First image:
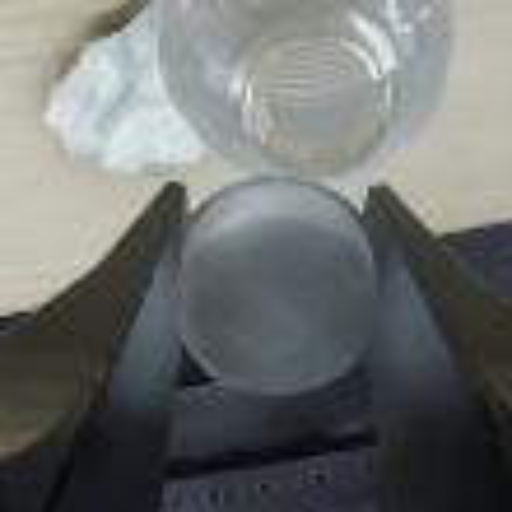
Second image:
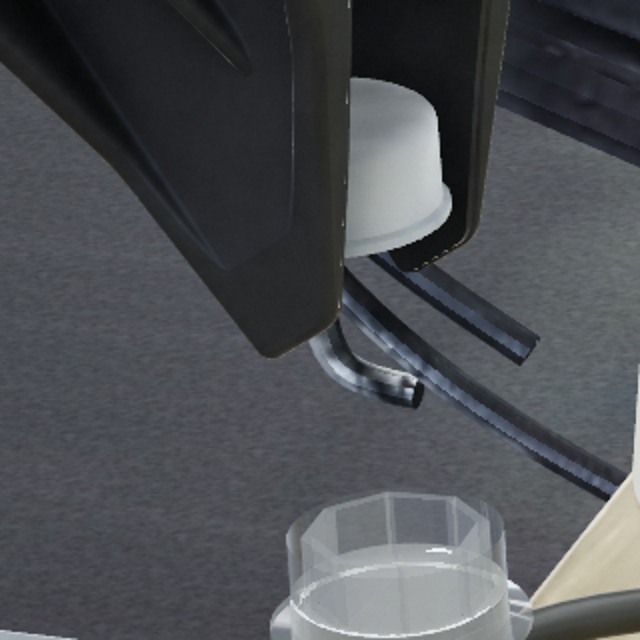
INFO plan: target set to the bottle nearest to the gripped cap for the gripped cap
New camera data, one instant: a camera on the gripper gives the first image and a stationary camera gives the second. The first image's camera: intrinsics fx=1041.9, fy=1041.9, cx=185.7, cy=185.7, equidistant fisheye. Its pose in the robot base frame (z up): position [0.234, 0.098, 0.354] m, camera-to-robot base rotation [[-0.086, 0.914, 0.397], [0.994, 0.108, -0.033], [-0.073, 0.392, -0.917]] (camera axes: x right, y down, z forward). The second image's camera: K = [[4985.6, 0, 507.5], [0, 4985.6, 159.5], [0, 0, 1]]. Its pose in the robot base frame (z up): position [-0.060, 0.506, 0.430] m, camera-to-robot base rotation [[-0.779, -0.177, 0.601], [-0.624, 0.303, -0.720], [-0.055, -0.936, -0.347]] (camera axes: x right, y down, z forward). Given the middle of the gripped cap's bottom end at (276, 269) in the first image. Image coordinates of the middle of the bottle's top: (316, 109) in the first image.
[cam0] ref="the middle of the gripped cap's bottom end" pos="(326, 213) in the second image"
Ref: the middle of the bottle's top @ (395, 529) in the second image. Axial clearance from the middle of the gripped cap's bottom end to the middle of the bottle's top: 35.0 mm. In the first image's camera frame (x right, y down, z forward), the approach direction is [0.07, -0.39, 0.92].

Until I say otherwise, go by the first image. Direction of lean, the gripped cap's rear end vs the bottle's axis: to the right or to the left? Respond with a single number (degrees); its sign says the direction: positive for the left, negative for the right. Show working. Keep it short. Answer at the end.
Leading end at (276, 269)
10 mm back along its center line: (276, 304)
If it were straight, that would be at (276, 305)
The difference has a component of 0.4 px to the right
At about 7.73 px/mm, that's 0.4 / 7.73 = 0.1 mm
Its rear end leans asin(0.1 / 10) = 1° that way, so its leading end points to the left
So: -1
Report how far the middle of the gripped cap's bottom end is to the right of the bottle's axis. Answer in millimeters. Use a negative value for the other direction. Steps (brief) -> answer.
Leading end at (276, 269), bottle at (316, 109)
Gap along the axis ≈ 35.0 mm
Pushed straight on, it lands at (274, 173)
Its miss has a component of 46.2 px to the left
Scale that way ≈ 6.0 px/mm
Offset = 46.2 / 6.0 = 7.7 mm
So: -7.7
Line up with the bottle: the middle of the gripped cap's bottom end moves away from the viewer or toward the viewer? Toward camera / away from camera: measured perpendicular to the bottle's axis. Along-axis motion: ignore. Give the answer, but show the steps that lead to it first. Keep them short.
The first image: leading end at (276, 269), bottle at (316, 109)
The second image: leading end at (326, 213), bottle at (395, 529)
Let g be the gap along the axis, d the offset away from the first image's camera, and s the offset to the right in the first image
s ≈ -7.7 mm
In the first image it looks 21.1 mm out along the axis: 0.33 g + 0.94 d + 0.06 s = 21.1
In the second image it looks 36.8 mm out along the axis: 0.91 g + 0.21 d - 0.36 s = 36.8
Solving: g = 34.9 mm, d = 10.7 mm
So: toward
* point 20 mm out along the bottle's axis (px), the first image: (322, 153)
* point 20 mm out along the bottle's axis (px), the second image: (384, 369)
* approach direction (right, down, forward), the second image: [0.05, 0.94, 0.35]
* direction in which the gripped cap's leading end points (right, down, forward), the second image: [0.04, 0.93, 0.36]
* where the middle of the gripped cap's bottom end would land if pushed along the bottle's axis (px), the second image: (346, 490)
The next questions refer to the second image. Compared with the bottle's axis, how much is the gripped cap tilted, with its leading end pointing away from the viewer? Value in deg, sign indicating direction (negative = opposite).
1
